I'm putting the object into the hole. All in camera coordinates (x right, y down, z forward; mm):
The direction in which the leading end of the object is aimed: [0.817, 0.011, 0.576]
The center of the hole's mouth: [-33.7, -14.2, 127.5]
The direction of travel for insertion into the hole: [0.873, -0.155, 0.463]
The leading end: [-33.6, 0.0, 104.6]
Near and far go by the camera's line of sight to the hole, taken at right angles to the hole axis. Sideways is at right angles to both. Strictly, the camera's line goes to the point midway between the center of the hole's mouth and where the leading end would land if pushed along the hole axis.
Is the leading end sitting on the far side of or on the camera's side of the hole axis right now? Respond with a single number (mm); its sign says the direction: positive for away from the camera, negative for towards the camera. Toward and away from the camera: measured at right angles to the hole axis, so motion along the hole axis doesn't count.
-20.6

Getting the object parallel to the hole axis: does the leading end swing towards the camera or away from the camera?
towards

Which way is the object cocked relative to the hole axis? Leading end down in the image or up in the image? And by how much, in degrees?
10° down

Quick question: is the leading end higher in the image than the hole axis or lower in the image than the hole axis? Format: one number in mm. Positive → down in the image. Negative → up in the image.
11.9
